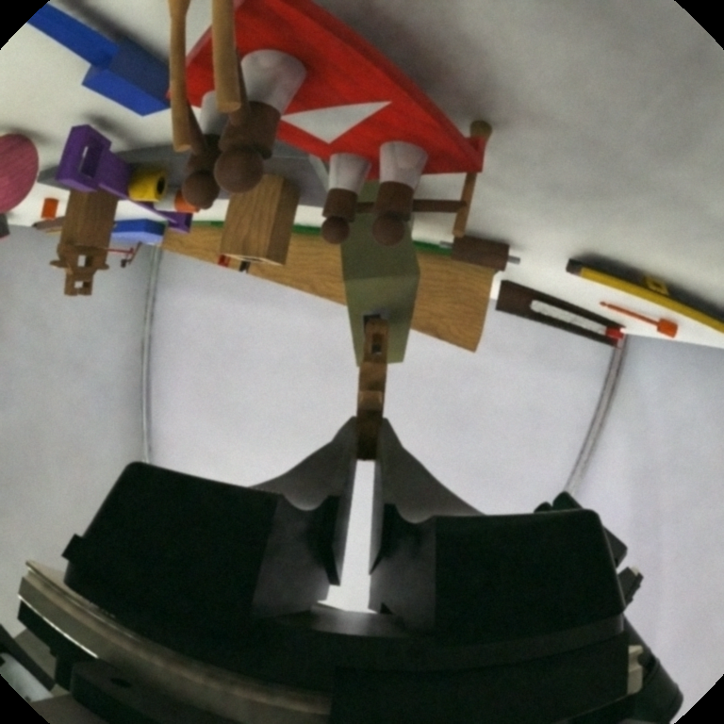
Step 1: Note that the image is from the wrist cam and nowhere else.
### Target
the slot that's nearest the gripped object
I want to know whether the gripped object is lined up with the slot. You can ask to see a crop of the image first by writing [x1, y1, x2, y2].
[200, 180, 550, 530]
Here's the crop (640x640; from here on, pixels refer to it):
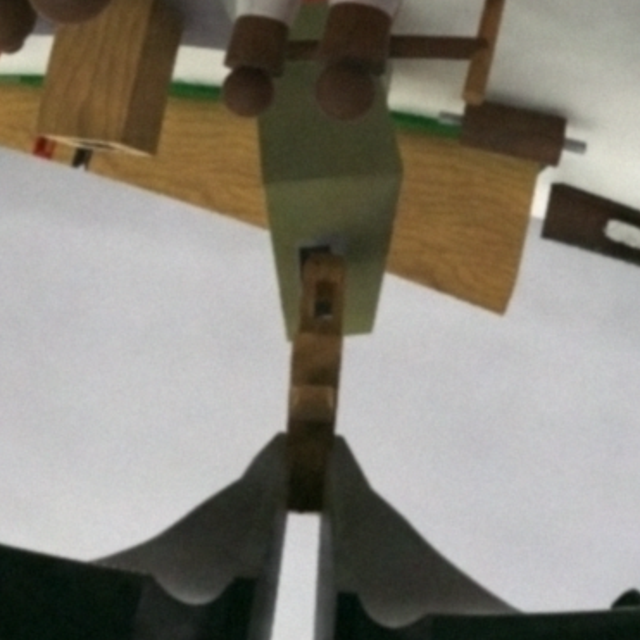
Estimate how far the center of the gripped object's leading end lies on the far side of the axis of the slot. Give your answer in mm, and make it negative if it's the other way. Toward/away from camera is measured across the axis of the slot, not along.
-17
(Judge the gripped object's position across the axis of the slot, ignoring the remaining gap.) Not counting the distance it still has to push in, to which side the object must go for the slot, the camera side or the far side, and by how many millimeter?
To the far side, 17 mm.
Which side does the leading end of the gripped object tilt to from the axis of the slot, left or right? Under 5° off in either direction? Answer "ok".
right
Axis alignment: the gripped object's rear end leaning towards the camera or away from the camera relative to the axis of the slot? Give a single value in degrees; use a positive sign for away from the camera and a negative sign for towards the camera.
+1
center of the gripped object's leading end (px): [326, 263]
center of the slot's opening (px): [321, 285]
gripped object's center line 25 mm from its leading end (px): [318, 360]
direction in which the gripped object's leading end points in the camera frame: [0.09, -0.94, 0.32]
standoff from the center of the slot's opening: 2 mm
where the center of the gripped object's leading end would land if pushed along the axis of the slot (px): [325, 255]
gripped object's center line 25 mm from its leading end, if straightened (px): [338, 358]
